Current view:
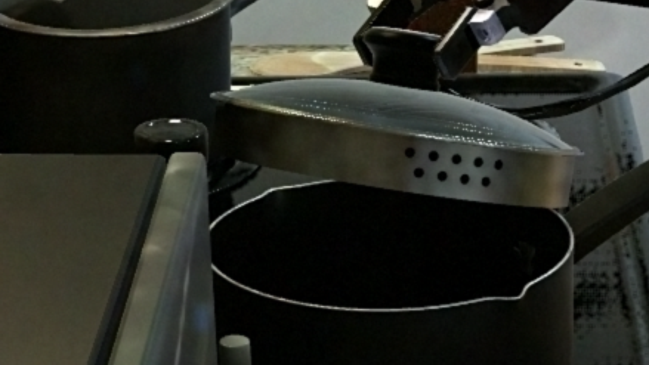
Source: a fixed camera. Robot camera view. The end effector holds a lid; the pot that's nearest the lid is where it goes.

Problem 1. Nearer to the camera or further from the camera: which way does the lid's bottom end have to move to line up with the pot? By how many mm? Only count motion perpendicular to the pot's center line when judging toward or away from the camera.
Unclear from this view: probably between 1.0 mm nearer and 9.0 mm further. I'd look again from closer, or from another side.
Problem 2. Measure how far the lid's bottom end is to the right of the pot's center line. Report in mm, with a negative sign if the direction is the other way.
0.9
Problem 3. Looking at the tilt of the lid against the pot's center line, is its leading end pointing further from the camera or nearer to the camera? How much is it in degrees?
17° nearer
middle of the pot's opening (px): [388, 240]
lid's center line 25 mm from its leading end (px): [396, 132]
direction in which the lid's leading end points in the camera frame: [-0.16, 0.99, 0.04]
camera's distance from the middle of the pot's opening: 149.9 cm
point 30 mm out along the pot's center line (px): [387, 188]
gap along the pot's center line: 36.5 mm
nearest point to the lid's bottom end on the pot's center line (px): [387, 177]
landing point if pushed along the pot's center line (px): [390, 240]
